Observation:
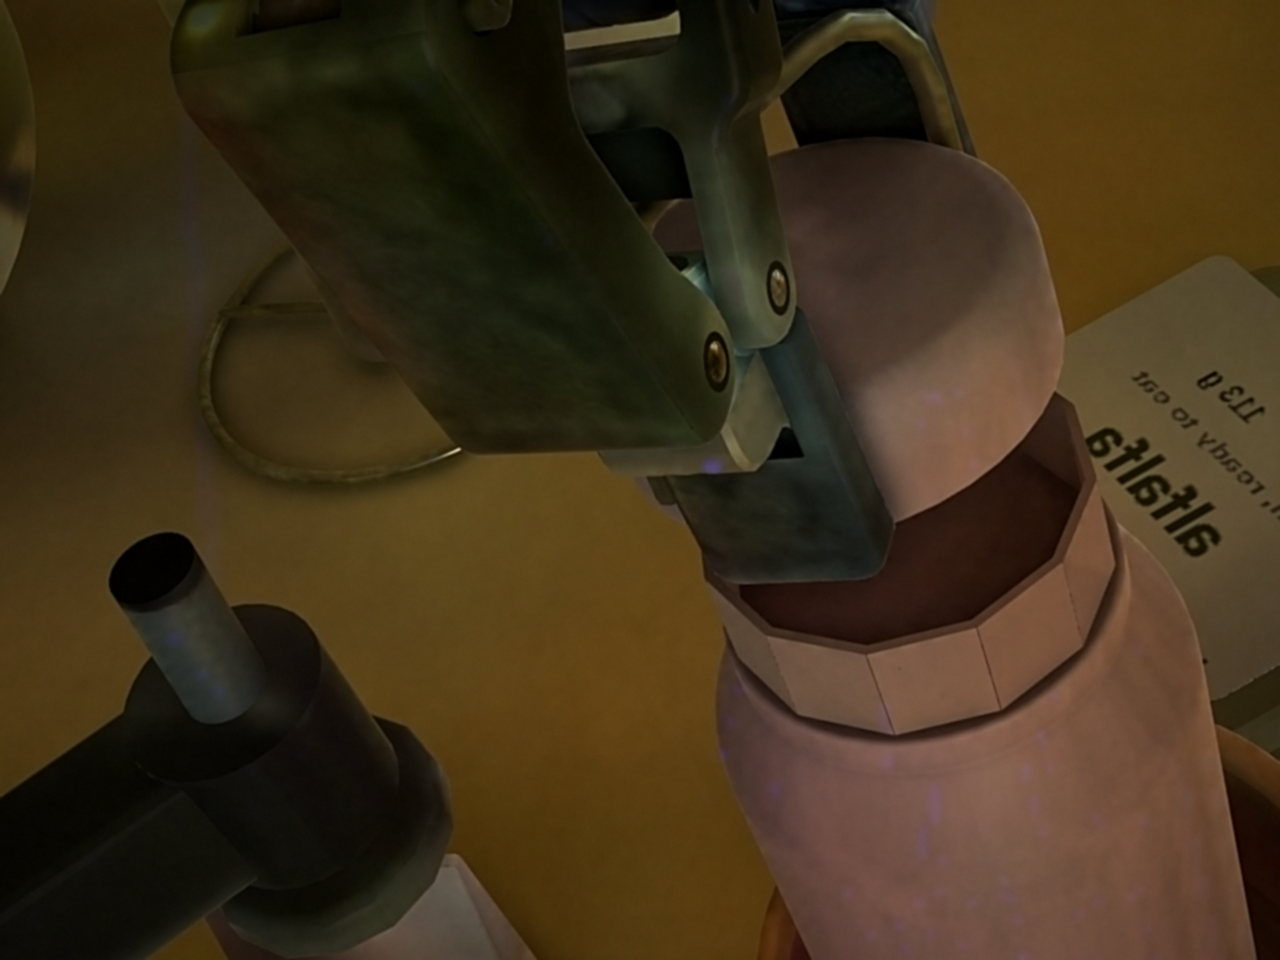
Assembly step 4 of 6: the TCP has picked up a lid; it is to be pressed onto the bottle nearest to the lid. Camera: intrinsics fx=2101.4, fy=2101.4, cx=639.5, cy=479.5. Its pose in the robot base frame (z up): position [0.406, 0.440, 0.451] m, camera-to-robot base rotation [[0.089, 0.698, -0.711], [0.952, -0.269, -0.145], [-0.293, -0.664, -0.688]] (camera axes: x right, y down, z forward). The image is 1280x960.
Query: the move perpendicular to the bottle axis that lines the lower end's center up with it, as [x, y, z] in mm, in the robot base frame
[11.3, 2.6, 0.0]
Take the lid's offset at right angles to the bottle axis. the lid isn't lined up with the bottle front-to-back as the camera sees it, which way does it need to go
forward, toward the camera
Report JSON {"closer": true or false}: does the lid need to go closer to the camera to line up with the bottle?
{"closer": true}
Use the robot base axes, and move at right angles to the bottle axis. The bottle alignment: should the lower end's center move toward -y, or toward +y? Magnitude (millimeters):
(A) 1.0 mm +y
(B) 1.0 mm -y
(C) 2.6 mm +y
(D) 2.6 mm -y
C
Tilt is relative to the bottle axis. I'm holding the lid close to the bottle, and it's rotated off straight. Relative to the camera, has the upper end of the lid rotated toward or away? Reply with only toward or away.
away
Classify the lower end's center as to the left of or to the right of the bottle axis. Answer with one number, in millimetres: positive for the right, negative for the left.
-2.0
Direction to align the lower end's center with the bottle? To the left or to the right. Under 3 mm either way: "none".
none
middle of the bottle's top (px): [889, 491]
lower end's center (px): [838, 382]
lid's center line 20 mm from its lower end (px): [796, 264]
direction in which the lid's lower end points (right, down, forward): [0.32, 0.71, 0.63]
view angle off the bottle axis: 44°
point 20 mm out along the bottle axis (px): [855, 384]
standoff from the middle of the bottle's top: 10.6 mm
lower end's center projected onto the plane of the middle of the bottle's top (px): [856, 437]
